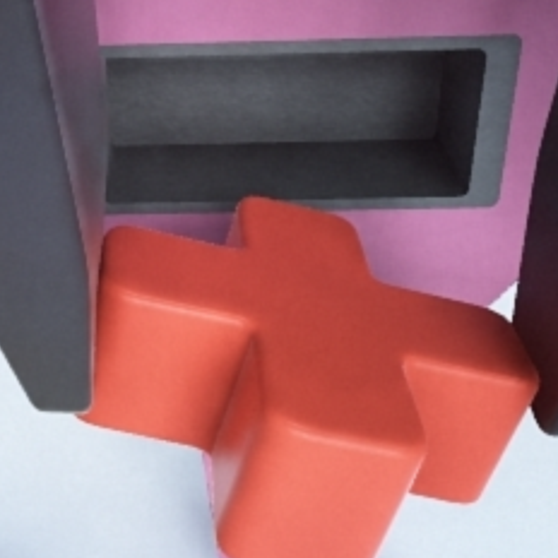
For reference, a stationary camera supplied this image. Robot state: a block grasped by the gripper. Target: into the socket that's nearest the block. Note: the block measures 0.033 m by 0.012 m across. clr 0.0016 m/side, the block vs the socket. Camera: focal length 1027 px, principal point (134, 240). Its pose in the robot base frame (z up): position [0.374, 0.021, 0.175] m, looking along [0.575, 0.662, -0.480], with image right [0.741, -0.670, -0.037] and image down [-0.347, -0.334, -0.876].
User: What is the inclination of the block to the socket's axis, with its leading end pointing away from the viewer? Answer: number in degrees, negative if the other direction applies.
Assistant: 1

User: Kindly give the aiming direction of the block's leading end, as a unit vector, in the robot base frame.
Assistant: [0.70, 0.72, -0.02]

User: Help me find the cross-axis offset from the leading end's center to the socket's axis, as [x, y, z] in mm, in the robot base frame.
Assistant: [1.2, -1.2, 8.3]

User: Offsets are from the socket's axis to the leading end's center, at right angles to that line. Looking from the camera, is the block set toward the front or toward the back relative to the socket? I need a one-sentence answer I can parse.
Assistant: It is set toward the back.

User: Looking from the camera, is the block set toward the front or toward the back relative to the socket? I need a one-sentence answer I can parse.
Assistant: It is set toward the back.

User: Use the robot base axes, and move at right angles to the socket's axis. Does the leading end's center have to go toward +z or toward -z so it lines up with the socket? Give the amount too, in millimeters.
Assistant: 8.3 mm +z

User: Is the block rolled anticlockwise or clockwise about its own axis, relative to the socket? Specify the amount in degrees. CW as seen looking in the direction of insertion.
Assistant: 16° clockwise

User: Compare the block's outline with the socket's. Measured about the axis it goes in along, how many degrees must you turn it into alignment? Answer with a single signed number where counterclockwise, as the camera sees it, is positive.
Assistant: +16 degrees

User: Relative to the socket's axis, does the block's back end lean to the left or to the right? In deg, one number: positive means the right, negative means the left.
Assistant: 0

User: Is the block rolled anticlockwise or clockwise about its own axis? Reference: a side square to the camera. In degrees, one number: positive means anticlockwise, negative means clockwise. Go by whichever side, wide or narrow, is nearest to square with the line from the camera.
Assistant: -26

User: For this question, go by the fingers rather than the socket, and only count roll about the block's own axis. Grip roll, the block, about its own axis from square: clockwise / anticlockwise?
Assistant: Clockwise
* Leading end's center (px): (276, 260)
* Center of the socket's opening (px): (286, 129)
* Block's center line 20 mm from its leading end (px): (299, 391)
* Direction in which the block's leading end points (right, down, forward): [0.04, -0.47, 0.88]
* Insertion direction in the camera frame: [0.03, -0.48, 0.88]
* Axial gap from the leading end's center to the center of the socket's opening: 10.7 mm
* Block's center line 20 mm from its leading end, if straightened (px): (301, 395)
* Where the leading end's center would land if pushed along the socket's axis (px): (266, 206)
